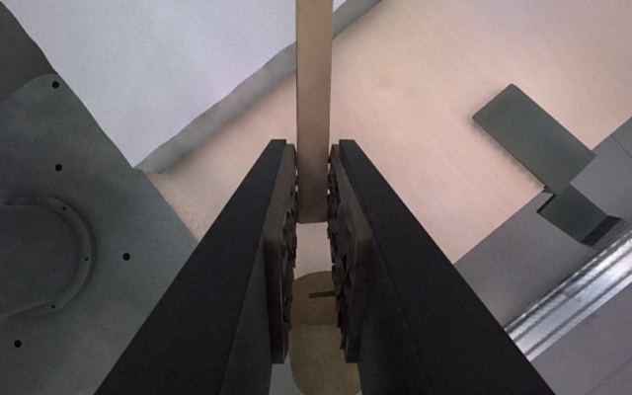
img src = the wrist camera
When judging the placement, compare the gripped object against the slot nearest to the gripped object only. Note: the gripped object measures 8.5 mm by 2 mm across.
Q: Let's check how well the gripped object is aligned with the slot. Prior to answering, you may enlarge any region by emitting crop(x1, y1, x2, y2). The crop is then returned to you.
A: crop(130, 70, 400, 340)
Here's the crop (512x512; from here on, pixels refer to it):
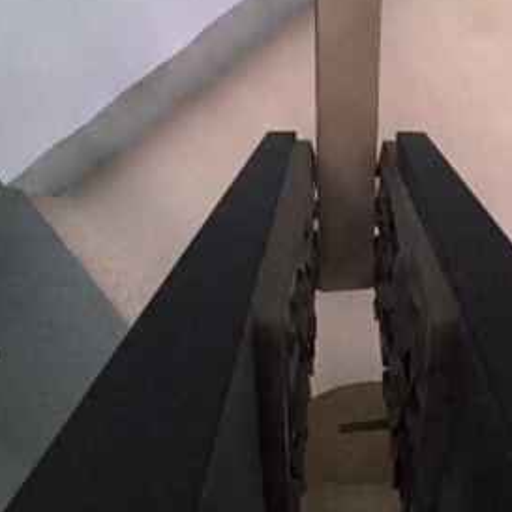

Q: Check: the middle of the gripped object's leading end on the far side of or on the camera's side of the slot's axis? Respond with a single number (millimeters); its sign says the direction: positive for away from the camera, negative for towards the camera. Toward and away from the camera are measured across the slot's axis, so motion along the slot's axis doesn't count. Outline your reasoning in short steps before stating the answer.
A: Leading end at (345, 290), slot at (364, 426)
Gap along the axis ≈ 24.2 mm
Pushed straight in, it lands at (362, 424)
Its miss has a component of 1.8 px away from the camera
Scale that way ≈ 3.81 px/mm
Offset = 1.8 / 3.81 = 0.5 mm
Answer: 0.5

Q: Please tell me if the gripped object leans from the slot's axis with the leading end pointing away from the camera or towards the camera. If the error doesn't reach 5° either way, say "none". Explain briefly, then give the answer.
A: If it were straight, the gripped object would be seen about 67° from end-on
It's seen about 65° from end-on
Its back end leans 67 - 65 = 2° towards the camera, so its leading end points away from the camera
Answer: none

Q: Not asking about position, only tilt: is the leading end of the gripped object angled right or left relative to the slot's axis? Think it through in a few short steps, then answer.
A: Leading end at (345, 290)
30 mm back along its center line: (347, 84)
If it were straight, that would be at (319, 85)
The difference has a component of 27.8 px right
At about 7.51 px/mm, that's 27.8 / 7.51 = 3.7 mm
Its back end leans asin(3.7 / 30) = 7° that way, so its leading end points left
Answer: left
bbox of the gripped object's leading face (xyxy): [317, 286, 373, 294]
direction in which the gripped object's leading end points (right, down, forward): [-0.01, 0.94, 0.35]
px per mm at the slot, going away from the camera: 3.8
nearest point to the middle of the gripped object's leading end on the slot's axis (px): (347, 291)
